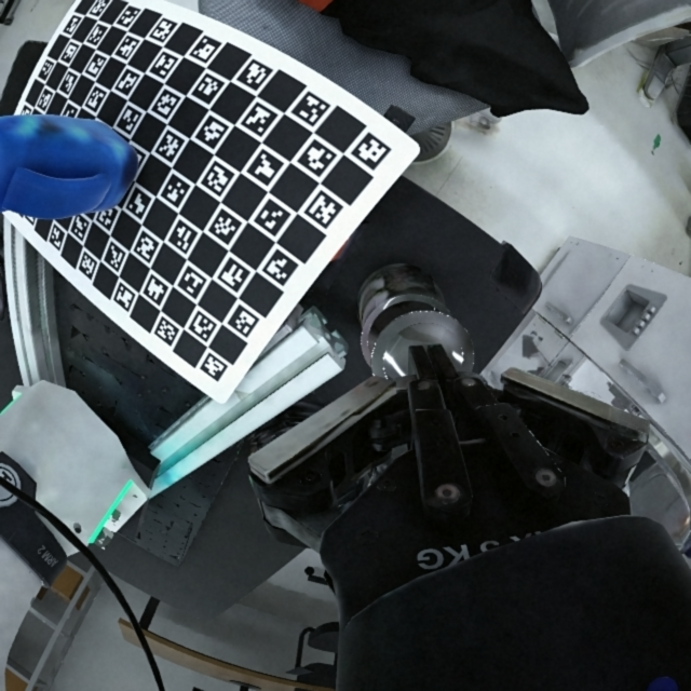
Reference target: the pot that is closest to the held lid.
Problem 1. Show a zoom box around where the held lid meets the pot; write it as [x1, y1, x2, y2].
[320, 250, 520, 450]
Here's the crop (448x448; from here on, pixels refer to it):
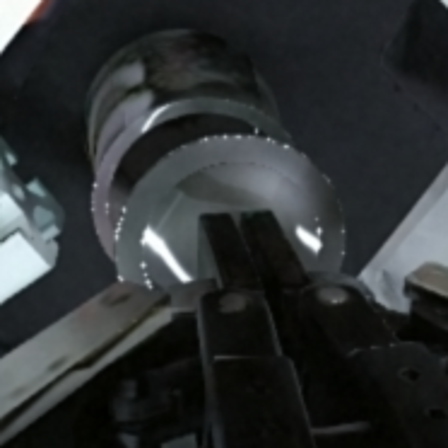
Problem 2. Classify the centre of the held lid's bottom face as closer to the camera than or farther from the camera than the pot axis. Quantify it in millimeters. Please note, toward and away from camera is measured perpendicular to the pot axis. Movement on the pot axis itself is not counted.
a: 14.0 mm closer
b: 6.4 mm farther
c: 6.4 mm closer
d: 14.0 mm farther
b
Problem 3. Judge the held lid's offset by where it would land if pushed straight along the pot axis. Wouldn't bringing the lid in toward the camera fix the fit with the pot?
Yes
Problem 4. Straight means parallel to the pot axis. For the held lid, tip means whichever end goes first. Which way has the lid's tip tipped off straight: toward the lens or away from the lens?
Away from the lens, by 4°.
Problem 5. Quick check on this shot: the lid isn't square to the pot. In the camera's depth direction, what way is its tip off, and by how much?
Away from the camera, 4°
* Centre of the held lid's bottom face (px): (231, 247)
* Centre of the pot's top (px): (202, 205)
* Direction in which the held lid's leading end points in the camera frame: [0.08, -0.34, 0.94]
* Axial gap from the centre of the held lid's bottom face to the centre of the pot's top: 13.2 mm
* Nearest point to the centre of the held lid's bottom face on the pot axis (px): (207, 228)
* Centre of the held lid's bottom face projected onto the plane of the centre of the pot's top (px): (224, 223)
